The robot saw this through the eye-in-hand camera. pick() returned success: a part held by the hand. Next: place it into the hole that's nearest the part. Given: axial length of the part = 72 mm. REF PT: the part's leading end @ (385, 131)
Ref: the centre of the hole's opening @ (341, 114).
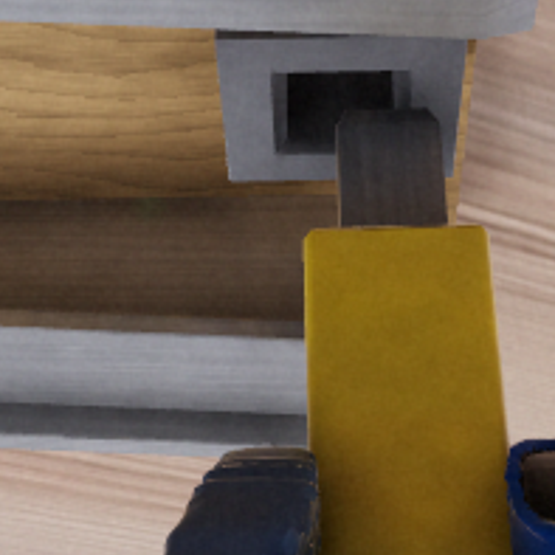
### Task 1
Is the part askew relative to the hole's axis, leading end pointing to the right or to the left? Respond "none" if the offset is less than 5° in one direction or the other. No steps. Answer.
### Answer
none
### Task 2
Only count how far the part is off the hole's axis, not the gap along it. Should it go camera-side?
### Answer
Yes.
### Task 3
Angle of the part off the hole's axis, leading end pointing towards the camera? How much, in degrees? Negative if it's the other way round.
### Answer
1
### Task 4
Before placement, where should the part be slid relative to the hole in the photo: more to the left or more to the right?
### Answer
It should be slid more to the left.
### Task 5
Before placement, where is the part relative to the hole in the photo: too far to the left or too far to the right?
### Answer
It's too far to the right.
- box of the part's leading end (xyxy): [340, 103, 433, 157]
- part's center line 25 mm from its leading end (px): (396, 316)
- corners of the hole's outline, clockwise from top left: (275, 75), (407, 73), (403, 149), (279, 152)
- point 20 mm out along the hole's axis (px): (345, 259)
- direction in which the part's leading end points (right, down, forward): [-0.04, -0.84, 0.54]
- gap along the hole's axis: 0.3 mm
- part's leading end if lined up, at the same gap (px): (341, 115)
